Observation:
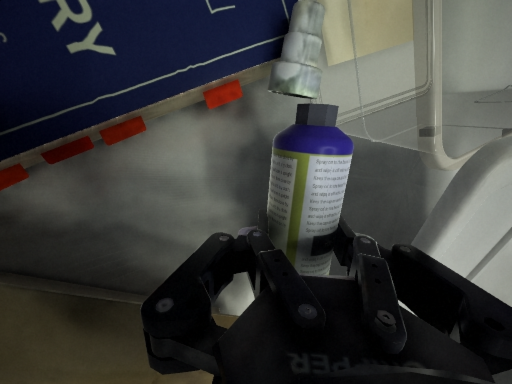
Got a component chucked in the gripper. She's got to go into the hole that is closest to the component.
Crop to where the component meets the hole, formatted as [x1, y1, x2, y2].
[200, 50, 410, 260]
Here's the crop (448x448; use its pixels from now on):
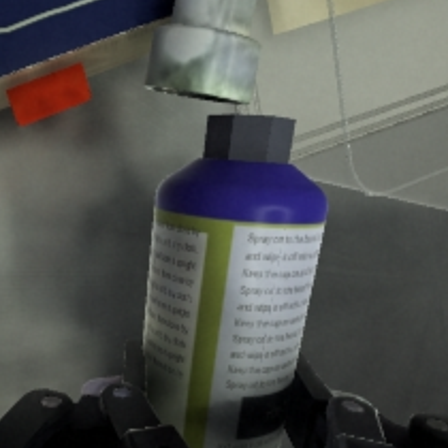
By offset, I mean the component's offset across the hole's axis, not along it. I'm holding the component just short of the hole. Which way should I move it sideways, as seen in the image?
Left.
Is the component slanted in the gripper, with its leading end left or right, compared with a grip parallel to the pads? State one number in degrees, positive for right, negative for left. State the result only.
1
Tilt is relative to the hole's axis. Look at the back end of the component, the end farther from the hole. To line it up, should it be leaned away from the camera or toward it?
Away
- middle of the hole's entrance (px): (196, 95)
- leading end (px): (250, 118)
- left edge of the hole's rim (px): (150, 88)
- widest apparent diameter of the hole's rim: 93 px
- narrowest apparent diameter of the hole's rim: 5 px
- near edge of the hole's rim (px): (193, 92)
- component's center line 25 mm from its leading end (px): (237, 206)
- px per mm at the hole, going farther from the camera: 0.3
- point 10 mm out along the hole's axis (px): (188, 131)
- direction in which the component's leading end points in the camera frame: [0.06, -0.95, -0.31]
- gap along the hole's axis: 3.7 mm
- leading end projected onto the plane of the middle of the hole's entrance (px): (253, 104)
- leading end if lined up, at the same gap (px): (193, 109)
